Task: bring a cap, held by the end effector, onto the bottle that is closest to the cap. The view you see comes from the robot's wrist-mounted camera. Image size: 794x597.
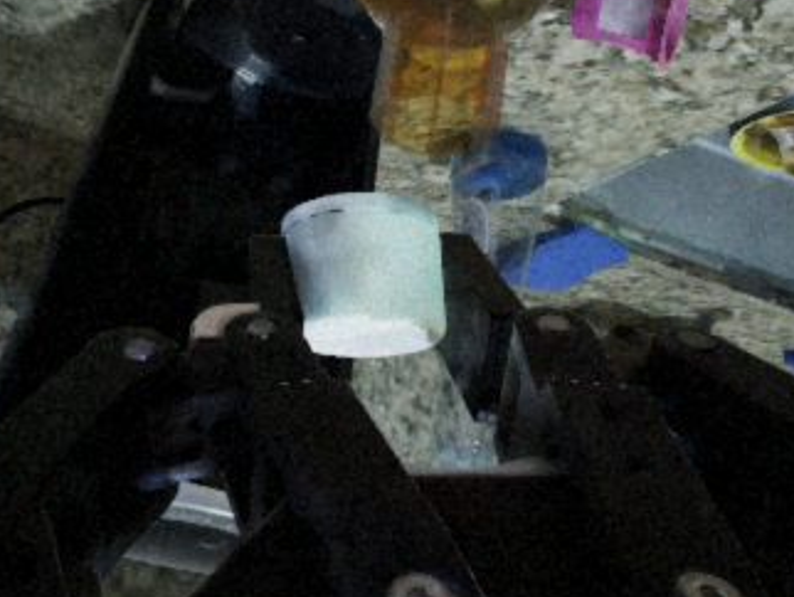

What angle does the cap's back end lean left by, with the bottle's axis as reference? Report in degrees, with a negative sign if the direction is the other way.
-10
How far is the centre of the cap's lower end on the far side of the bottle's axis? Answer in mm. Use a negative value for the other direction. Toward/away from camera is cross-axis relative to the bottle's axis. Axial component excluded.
1
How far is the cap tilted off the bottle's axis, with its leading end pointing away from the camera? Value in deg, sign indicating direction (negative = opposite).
1
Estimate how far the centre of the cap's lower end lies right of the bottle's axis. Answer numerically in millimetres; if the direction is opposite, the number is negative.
-12
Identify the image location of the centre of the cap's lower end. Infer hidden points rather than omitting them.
[358, 223]
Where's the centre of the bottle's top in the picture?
[432, 126]
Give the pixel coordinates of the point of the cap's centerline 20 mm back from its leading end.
[360, 316]
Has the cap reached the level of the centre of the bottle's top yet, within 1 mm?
no
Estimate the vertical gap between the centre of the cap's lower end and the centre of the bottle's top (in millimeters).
24 mm
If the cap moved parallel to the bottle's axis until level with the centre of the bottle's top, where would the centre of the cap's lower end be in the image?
[376, 121]
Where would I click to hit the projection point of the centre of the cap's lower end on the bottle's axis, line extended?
[416, 230]
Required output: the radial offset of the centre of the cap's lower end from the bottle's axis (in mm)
12 mm
